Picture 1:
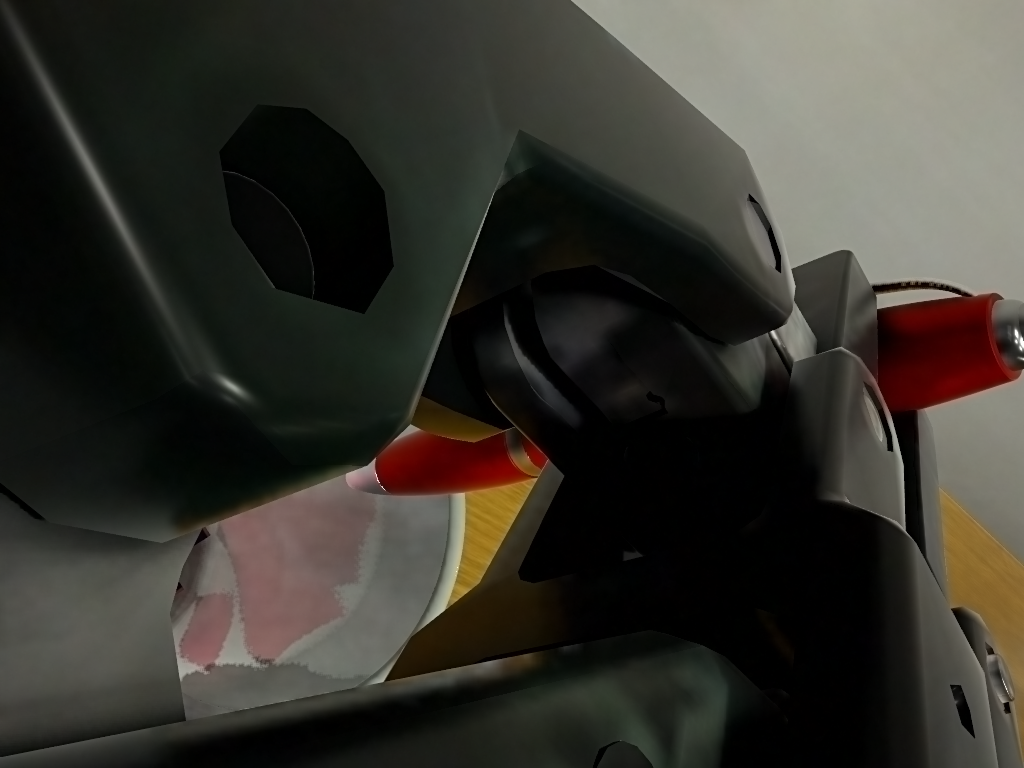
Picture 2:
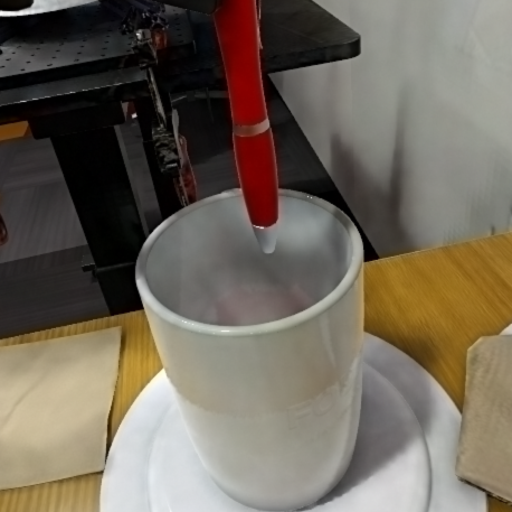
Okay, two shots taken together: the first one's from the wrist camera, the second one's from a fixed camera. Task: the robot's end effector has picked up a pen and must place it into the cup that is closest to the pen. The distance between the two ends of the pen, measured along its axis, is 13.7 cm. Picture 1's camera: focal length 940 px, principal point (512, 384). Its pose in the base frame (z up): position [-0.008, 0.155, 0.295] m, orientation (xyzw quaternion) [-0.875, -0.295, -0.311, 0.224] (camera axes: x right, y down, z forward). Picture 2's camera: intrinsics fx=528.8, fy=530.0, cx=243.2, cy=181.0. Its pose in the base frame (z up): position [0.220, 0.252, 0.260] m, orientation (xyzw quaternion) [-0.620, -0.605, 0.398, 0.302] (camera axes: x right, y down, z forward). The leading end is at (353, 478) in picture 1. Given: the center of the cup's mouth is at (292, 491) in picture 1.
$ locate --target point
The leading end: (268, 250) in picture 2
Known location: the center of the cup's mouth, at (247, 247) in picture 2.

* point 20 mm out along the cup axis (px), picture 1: (349, 477)
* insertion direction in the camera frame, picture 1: [-0.68, 0.21, 0.71]
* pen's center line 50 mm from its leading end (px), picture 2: (251, 131)
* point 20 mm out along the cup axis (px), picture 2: (240, 204)
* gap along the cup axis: 3.8 mm
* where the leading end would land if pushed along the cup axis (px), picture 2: (269, 258)
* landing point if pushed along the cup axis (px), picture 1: (343, 480)

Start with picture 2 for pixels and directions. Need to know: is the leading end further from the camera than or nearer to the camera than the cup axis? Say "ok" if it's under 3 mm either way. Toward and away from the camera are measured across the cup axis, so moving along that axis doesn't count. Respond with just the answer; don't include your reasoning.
nearer

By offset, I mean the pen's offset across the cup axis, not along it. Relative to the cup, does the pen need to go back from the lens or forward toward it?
Back from the lens, 9.0 mm.

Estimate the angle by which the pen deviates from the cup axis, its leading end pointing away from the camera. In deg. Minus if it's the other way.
1

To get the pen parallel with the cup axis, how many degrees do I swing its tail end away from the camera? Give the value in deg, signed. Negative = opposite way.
1

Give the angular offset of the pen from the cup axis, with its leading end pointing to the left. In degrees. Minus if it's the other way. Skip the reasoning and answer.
-1

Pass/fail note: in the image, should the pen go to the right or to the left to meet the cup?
To the left

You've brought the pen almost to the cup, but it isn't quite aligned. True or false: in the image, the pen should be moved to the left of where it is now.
True

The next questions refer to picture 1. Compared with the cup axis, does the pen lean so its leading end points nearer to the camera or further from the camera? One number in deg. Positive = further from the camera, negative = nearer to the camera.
0
